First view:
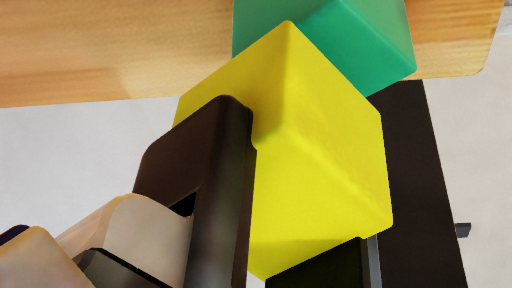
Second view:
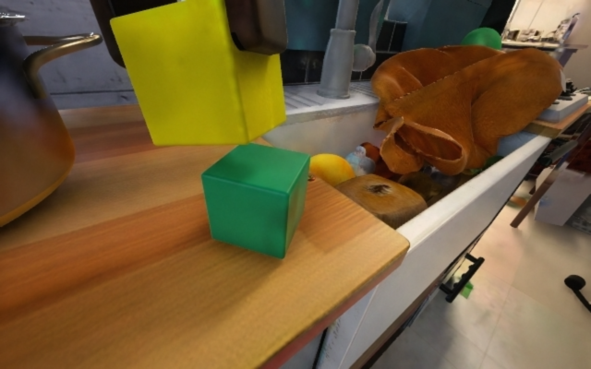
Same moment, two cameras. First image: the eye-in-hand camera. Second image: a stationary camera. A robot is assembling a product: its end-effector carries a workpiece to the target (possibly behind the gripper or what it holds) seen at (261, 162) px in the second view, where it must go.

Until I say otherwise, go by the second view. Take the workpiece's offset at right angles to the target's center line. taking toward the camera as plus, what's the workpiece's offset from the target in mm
+1.0 mm
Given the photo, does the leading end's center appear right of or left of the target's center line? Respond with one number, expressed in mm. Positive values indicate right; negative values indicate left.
-10.3
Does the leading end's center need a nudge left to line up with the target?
No
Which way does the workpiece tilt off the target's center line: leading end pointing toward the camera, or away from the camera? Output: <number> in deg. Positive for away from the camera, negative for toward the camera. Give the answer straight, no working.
-10
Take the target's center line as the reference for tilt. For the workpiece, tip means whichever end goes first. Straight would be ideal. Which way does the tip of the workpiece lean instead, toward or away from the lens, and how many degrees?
Toward the lens, 10°
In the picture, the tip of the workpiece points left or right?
right
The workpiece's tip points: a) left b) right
b
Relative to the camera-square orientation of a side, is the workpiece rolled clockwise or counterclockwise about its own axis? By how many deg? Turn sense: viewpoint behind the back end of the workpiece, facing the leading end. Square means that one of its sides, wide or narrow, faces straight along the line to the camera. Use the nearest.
Clockwise, 34°
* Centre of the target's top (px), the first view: (324, 70)
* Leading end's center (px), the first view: (279, 104)
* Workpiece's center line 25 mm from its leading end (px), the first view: (273, 198)
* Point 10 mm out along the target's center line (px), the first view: (327, 107)
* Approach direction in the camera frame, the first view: [0.00, -0.83, 0.56]
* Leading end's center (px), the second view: (227, 133)
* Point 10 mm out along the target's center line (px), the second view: (261, 135)
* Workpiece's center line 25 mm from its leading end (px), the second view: (207, 38)
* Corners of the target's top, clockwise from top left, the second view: (199, 173), (243, 140), (311, 153), (288, 194)
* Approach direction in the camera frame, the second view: [-0.08, 0.83, 0.55]
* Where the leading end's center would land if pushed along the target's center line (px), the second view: (230, 164)
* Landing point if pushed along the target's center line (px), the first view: (278, 62)
